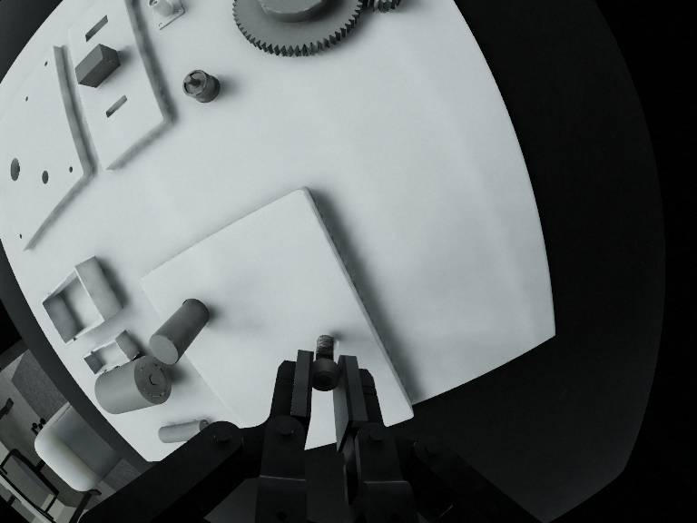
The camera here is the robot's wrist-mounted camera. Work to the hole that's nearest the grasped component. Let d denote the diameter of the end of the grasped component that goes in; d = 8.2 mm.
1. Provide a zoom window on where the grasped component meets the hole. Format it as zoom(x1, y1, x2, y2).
zoom(280, 280, 390, 390)
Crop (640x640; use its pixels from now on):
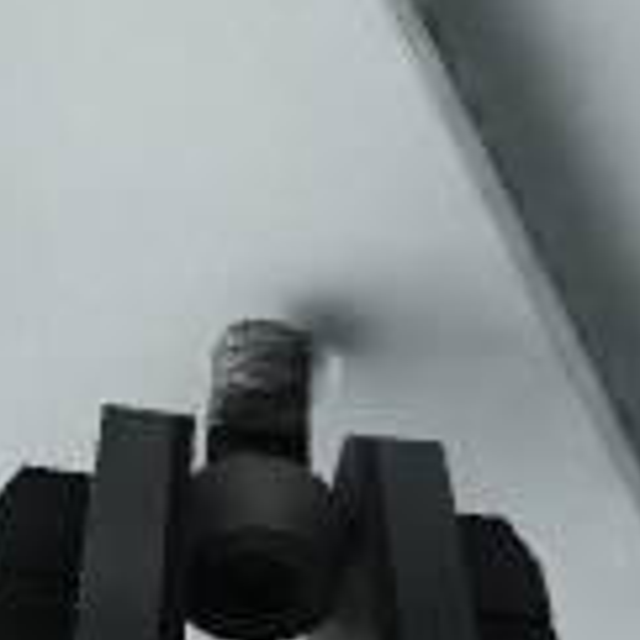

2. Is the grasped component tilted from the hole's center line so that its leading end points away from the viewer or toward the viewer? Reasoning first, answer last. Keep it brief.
If it were straight, the grasped component would be seen about 33° from end-on
It's seen about 38° from end-on
Its tail end leans 38 - 33 = 5° away from the viewer, so its leading end points toward the viewer
Answer: toward

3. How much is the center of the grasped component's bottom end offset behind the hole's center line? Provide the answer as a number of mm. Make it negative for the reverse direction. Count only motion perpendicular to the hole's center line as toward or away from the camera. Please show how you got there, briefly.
Leading end at [261, 353], hole at [287, 372]
Gap along the axis ≈ 4.6 mm
Pushed straight in, it lands at [263, 325]
Its miss has a component of 45.1 px toward the viewer
Scale that way ≈ 9.51 px/mm
Offset = 45.1 / 9.51 = 4.7 mm
Answer: -4.7

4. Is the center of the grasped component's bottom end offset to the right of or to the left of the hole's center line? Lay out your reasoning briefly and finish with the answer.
Leading end at [261, 353], hole at [287, 372]
Gap along the axis ≈ 4.6 mm
Pushed straight in, it lands at [263, 325]
Its miss has a component of 27.1 px to the left
Scale that way ≈ 11.52 px/mm
Offset = 27.1 / 11.52 = 2.4 mm
Answer: left

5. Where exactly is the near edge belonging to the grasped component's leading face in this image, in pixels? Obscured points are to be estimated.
[263, 314]

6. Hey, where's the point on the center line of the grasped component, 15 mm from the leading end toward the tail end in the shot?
[257, 469]

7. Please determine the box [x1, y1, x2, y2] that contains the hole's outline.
[236, 329, 338, 413]

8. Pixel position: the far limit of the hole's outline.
[284, 413]

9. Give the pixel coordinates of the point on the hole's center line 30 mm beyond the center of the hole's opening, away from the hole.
[275, 591]
